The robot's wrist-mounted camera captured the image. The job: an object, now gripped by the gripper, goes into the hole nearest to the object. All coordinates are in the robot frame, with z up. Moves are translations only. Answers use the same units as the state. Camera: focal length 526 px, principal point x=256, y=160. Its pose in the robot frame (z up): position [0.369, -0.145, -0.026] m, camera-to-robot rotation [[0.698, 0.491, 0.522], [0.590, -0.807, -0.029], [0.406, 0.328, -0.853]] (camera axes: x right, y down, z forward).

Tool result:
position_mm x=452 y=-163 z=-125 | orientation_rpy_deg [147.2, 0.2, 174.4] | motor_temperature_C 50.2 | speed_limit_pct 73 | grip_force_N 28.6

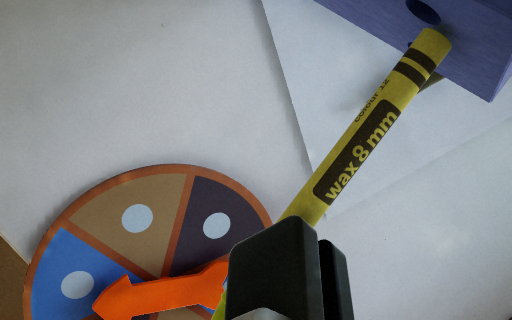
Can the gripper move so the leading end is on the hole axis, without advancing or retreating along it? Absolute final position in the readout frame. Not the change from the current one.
x=446 y=-163 z=-127

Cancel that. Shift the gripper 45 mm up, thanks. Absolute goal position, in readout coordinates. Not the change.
x=452 y=-163 z=-80

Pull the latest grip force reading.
28.6 N
